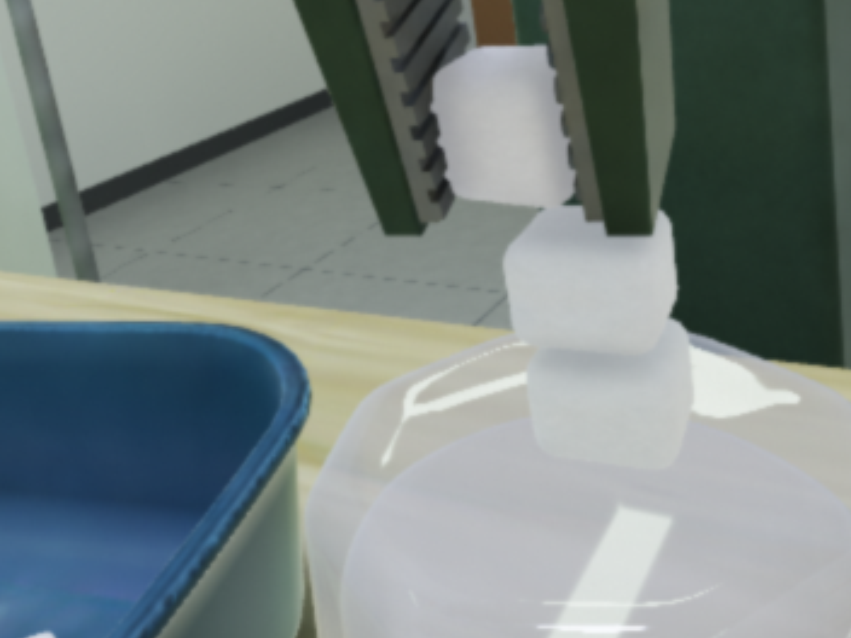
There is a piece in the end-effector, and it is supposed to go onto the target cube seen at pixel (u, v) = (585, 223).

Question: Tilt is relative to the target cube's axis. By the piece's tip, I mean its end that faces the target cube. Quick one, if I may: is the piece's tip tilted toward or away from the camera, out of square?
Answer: Away
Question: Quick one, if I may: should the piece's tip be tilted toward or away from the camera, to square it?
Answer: Toward
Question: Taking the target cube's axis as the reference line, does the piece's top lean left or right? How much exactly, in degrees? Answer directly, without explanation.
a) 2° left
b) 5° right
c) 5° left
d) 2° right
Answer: a
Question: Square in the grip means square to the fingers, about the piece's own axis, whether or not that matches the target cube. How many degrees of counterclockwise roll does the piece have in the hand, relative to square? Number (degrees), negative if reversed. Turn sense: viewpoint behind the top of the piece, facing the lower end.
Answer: -14
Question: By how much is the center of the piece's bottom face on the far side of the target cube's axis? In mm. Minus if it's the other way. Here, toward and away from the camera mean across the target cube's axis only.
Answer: 5.0
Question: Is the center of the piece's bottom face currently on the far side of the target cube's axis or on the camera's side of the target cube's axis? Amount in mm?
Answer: 5.0 mm to the far side
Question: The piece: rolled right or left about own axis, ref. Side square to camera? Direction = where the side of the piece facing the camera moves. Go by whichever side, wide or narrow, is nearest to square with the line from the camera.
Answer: Left
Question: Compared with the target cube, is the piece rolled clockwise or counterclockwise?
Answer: Clockwise
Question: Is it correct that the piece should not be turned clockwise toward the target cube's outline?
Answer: Yes
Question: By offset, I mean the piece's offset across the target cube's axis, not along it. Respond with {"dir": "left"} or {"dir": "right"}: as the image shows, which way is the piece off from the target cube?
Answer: {"dir": "left"}
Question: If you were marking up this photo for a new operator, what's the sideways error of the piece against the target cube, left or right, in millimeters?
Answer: Left, 6.2 mm
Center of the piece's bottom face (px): (525, 187)
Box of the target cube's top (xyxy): [500, 200, 667, 250]
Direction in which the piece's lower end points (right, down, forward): [0.23, 0.91, 0.34]
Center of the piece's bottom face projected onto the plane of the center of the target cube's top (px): (529, 214)
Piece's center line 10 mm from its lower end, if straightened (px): (515, 106)
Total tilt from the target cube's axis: 7°
